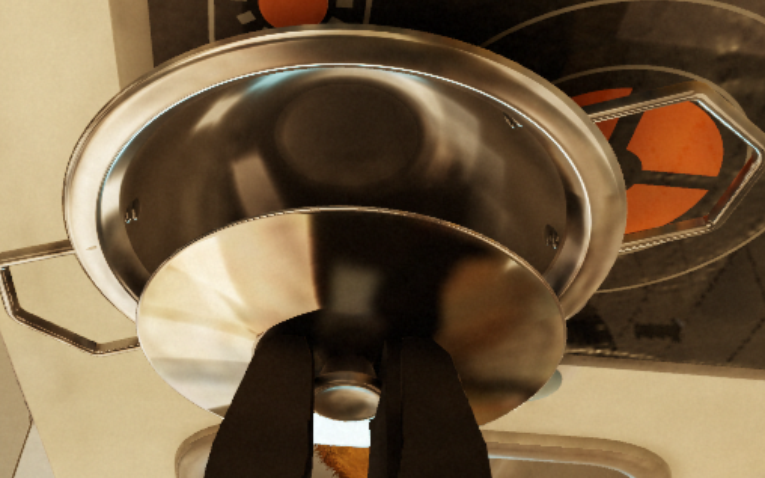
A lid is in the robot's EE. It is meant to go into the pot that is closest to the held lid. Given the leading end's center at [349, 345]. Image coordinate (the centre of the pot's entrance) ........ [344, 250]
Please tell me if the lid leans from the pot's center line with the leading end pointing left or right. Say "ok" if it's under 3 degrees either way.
ok
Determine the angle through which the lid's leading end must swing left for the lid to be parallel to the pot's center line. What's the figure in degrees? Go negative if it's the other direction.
1
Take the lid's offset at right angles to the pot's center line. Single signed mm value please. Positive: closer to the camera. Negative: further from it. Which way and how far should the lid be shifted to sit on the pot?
18.6
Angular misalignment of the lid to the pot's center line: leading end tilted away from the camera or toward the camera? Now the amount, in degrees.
away, 1 degree
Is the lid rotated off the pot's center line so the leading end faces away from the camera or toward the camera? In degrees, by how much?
away, 1 degree
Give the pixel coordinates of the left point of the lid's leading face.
[138, 336]
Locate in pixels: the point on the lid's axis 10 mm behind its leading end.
[347, 391]
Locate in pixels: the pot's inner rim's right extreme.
[581, 256]
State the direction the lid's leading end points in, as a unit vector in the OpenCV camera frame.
[0.04, -0.74, 0.68]
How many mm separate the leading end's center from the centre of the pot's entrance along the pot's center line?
9.0 mm
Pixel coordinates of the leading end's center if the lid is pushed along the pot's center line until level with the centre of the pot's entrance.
[350, 307]
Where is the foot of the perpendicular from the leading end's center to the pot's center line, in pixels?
[343, 290]
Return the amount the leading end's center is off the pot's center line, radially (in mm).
18.6 mm
